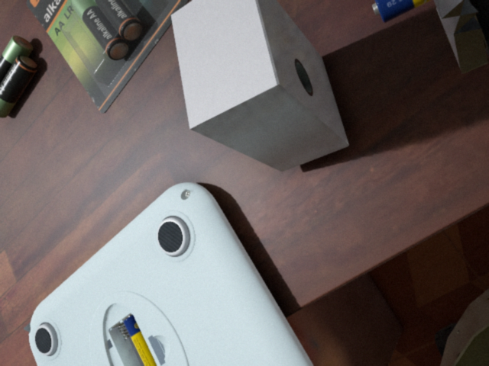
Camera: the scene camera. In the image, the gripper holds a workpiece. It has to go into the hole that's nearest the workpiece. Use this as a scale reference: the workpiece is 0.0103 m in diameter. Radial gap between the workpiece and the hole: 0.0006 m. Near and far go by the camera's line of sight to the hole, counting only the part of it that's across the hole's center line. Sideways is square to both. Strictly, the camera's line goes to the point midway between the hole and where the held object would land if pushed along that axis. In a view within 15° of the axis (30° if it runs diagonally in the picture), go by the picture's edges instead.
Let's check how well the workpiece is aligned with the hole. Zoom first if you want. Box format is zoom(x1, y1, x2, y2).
zoom(260, 0, 460, 200)
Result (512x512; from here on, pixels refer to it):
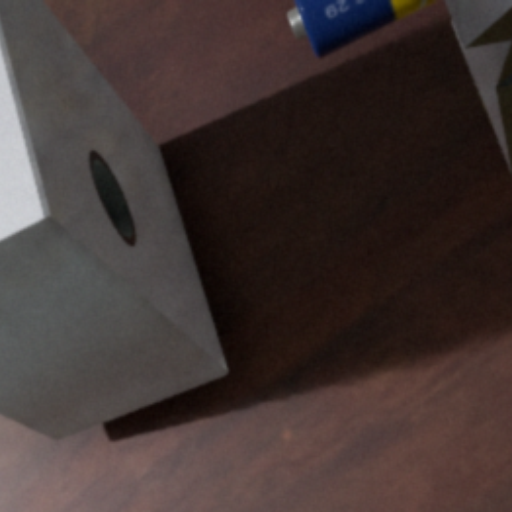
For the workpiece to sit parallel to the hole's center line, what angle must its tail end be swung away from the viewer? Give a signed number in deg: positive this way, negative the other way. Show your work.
If it were straight, the workpiece would be seen about 88° from end-on
It's seen about 89° from end-on
Its tail end leans 89 - 88 = 1° away from the viewer, so its leading end points toward the viewer
Answer: -1
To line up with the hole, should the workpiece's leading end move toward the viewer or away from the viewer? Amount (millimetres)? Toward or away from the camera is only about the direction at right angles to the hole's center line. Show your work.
Leading end at (291, 27), hole at (113, 198)
Gap along the axis ≈ 28.4 mm
Pushed straight in, it lands at (92, 133)
Its miss has a component of 8.4 px away from the viewer
Scale that way ≈ 1.63 px/mm
Offset = 8.4 / 1.63 = 5.2 mm
Answer: 5.2 mm toward
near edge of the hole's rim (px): (104, 204)
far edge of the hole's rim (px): (121, 193)
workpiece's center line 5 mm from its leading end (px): (330, 7)
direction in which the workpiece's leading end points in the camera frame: [-0.84, 0.32, 0.43]
